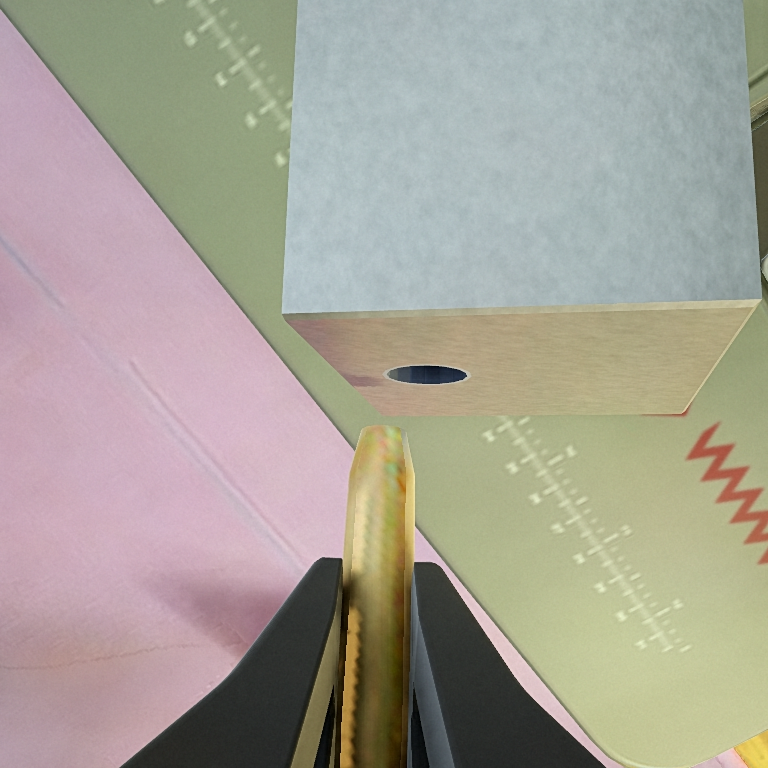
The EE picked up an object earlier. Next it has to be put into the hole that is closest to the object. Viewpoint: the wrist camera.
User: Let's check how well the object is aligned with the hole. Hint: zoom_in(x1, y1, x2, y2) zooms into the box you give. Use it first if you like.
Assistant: zoom_in(200, 290, 610, 700)
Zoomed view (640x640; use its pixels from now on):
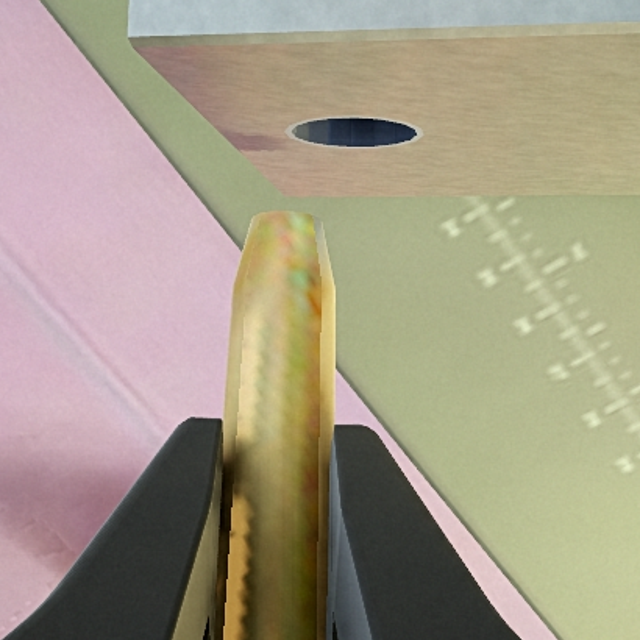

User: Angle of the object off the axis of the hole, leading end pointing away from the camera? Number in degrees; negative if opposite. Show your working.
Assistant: If it were straight, the object would be seen about 80° from end-on
It's seen about 74° from end-on
Its back end leans 80 - 74 = 6° toward the camera, so its leading end points away from the camera
Final answer: 6

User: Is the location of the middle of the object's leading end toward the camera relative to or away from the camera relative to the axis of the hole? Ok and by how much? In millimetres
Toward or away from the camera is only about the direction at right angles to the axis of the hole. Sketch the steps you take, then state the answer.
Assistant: Leading end at x=287, y=211, hole at x=354, y=132
Gap along the axis ≈ 5.9 mm
Pushed straight in, it lands at x=288, y=143
Its miss has a component of 12.3 px away from the camera
Scale that way ≈ 2.62 px/mm
Offset = 12.3 / 2.62 = 4.7 mm
Final answer: Away, 4.7 mm

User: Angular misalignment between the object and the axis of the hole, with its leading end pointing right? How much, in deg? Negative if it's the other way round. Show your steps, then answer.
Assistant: Leading end at x=287, y=211
30 mm back along its center line: x=271, y=580
If it were straight, that would be at x=277, y=579
The difference has a component of 4.5 px left
At about 12.6 px/mm, that's 4.5 / 12.6 = 0.4 mm
Its back end leans asin(0.4 / 30) = 1° that way, so its leading end points right
Final answer: 1

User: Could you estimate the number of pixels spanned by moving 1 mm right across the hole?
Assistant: 12.1

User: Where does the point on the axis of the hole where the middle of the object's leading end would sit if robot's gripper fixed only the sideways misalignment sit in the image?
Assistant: x=353, y=203
